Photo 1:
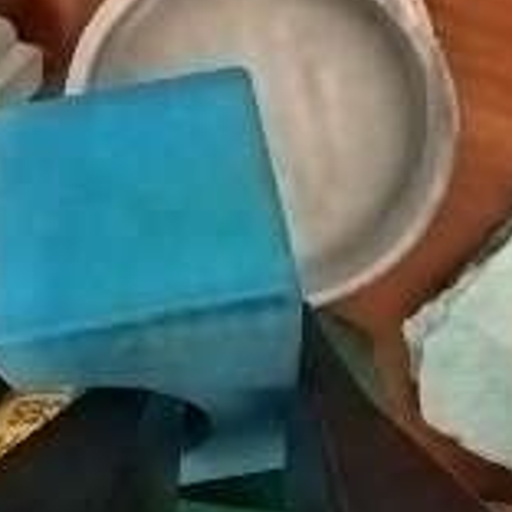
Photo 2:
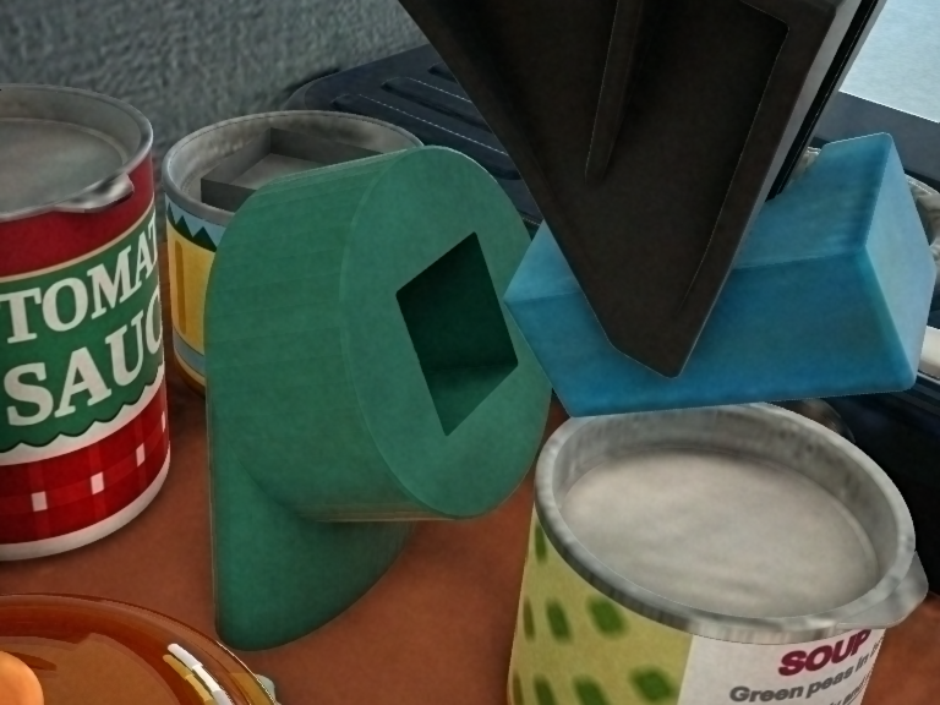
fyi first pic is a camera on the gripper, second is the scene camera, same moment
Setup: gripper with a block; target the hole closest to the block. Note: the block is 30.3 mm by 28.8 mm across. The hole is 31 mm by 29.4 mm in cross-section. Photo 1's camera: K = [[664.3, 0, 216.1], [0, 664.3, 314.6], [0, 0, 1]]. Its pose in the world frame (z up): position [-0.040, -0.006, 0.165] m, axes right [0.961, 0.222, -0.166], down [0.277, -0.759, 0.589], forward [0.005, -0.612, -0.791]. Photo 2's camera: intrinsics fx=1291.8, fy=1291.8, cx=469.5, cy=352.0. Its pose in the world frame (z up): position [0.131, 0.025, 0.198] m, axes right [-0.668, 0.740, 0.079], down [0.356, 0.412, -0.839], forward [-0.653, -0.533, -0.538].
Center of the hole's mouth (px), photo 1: (224, 433)
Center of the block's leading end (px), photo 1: (196, 402)
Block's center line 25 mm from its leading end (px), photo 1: (177, 346)
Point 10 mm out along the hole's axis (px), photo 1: (220, 417)
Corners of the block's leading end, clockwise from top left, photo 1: (109, 345), (264, 318), (294, 466), (121, 496)
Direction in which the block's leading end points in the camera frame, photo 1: [0.09, 0.45, 0.89]
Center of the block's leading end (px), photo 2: (560, 306)
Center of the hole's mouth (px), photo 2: (461, 331)
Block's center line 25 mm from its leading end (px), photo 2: (684, 289)
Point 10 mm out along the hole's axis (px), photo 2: (505, 326)
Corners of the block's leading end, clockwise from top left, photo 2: (553, 195), (614, 310), (566, 420), (497, 301)
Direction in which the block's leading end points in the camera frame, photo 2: [-0.82, 0.10, 0.56]
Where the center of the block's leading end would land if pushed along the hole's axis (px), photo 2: (466, 318)
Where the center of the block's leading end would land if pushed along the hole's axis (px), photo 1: (208, 437)
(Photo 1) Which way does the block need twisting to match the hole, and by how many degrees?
Clockwise, 17.3°
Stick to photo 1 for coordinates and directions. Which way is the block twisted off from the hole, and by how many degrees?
Counterclockwise, 17.3°
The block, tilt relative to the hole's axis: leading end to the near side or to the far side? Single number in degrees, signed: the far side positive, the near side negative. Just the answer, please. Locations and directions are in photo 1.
1.2
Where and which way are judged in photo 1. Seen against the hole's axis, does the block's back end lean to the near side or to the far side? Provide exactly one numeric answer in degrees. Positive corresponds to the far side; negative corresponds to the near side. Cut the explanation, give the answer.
-1.2
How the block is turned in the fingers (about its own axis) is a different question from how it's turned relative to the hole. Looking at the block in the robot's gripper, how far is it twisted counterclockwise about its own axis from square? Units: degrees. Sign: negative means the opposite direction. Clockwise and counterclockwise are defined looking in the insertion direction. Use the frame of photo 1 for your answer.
11.4
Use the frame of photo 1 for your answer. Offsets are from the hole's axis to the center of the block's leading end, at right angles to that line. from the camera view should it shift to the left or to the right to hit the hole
to the right
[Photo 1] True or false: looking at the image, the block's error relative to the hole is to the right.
False
